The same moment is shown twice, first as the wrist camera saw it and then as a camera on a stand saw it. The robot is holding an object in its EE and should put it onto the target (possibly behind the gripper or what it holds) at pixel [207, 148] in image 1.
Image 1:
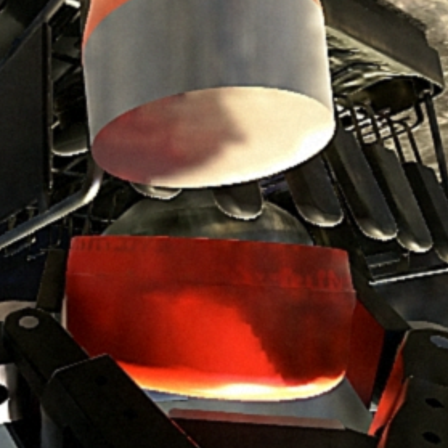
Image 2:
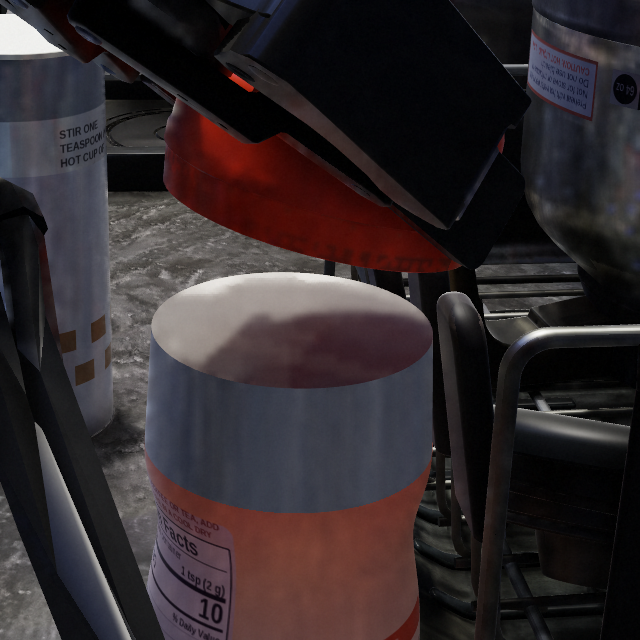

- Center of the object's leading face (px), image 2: [317, 214]
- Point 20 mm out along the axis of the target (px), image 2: [295, 245]
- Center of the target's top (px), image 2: [292, 324]

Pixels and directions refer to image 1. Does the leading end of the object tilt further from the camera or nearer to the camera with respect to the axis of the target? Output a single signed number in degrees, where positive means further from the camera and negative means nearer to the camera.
-11

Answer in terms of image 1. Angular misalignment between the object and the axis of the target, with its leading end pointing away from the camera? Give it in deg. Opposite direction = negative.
-11
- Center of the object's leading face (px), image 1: [201, 244]
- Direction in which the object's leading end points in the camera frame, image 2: [-0.25, 0.92, 0.31]
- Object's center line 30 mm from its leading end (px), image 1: [197, 355]
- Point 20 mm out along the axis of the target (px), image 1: [213, 214]
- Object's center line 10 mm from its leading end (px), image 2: [328, 173]
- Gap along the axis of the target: 27.6 mm

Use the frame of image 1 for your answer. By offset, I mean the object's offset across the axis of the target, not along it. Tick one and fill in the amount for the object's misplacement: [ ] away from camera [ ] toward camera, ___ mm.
Away from camera, 2.7 mm

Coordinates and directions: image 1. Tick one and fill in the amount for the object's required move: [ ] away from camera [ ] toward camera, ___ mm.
Toward camera, 2.7 mm

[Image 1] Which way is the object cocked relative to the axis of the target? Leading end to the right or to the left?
Right

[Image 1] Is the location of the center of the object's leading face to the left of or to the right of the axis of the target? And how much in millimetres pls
Left, 3.9 mm
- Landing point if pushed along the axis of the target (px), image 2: [313, 325]
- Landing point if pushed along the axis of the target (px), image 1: [193, 153]
